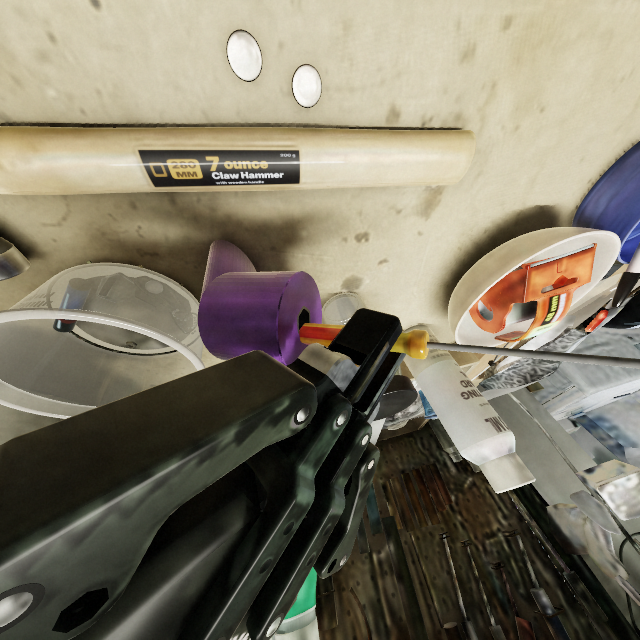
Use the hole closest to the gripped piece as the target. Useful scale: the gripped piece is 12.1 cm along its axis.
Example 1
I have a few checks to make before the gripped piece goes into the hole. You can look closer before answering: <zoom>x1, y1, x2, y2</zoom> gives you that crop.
<zoom>270, 280, 370, 380</zoom>
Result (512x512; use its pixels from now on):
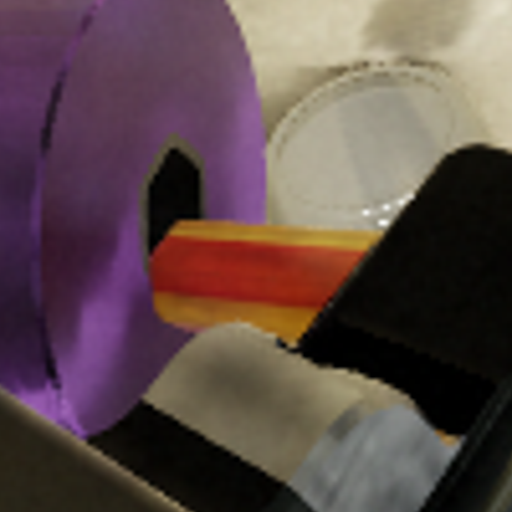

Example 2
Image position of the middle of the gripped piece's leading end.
[178, 275]

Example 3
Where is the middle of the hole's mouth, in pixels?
[175, 213]

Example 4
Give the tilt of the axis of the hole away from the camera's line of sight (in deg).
64.5 degrees

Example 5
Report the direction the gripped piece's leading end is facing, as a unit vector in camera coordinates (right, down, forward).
[-0.81, -0.04, 0.58]

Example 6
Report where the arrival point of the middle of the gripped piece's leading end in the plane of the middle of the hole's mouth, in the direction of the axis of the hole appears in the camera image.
[163, 273]

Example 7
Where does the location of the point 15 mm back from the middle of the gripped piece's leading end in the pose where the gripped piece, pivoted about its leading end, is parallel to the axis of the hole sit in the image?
[313, 287]

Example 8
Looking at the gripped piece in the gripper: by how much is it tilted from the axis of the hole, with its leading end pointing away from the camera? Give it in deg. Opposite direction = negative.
+13.9

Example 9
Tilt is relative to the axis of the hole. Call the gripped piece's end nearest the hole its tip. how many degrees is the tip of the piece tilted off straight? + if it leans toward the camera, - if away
-13.9°
